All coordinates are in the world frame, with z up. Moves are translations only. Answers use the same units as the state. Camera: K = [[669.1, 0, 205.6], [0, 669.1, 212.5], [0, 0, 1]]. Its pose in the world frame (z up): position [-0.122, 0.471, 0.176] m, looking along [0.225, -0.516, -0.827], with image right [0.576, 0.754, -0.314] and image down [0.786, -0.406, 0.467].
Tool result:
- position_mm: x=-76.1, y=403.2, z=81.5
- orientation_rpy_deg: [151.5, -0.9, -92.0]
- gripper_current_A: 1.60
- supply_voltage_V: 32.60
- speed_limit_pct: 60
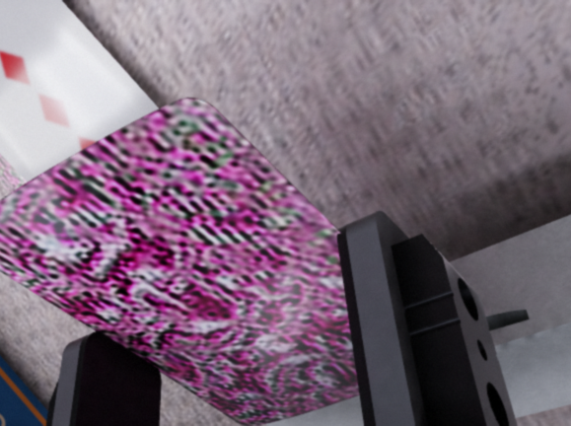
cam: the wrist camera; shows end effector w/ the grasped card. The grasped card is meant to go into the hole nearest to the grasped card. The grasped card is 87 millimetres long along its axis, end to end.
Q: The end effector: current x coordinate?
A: -76.1 mm
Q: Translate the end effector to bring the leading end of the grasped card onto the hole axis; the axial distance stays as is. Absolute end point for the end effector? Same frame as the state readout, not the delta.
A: x=-81.8, y=412.4, z=70.0
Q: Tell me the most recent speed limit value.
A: 60%
